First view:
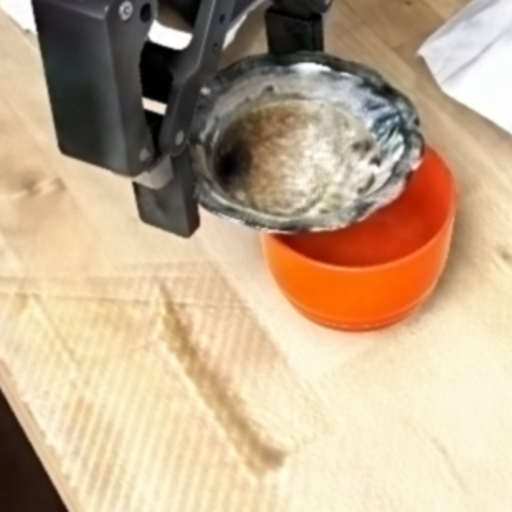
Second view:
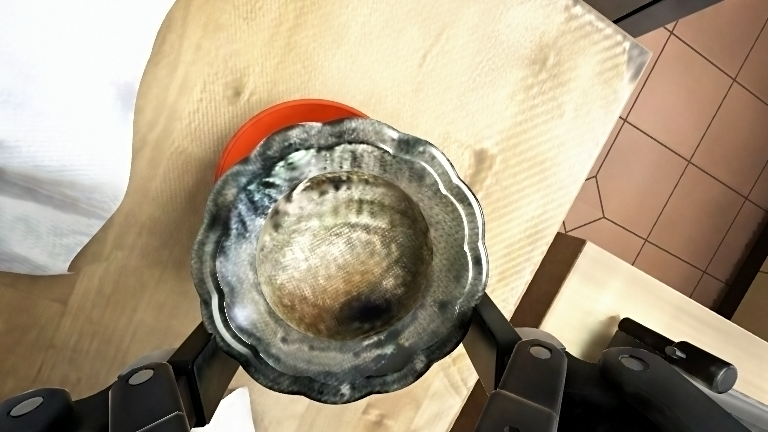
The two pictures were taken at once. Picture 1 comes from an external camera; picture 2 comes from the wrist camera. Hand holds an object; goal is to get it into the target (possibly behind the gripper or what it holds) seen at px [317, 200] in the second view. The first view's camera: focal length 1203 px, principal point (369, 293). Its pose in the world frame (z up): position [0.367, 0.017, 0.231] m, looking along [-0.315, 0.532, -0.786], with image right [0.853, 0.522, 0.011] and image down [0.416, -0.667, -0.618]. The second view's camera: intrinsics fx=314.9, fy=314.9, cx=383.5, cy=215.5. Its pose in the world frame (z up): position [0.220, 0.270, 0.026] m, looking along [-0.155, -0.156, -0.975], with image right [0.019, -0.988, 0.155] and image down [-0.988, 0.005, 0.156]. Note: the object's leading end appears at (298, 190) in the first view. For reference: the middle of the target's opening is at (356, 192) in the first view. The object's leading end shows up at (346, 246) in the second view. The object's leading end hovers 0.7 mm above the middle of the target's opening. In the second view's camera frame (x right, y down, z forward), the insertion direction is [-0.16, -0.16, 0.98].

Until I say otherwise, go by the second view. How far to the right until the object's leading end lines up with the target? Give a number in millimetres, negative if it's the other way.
-10.7
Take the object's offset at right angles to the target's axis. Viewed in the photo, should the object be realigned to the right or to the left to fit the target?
Left
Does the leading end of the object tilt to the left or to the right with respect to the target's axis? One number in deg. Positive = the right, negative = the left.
1
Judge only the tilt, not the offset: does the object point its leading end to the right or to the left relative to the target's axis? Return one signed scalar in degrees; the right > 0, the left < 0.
1
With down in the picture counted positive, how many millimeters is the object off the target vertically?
18.4 mm
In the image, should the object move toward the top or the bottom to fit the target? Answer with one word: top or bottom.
top
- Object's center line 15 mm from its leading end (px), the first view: (298, 161)
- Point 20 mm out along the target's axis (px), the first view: (356, 154)
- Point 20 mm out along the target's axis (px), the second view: (314, 207)
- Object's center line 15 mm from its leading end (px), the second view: (347, 256)
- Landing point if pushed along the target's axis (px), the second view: (346, 245)
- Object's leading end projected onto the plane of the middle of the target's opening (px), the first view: (298, 191)
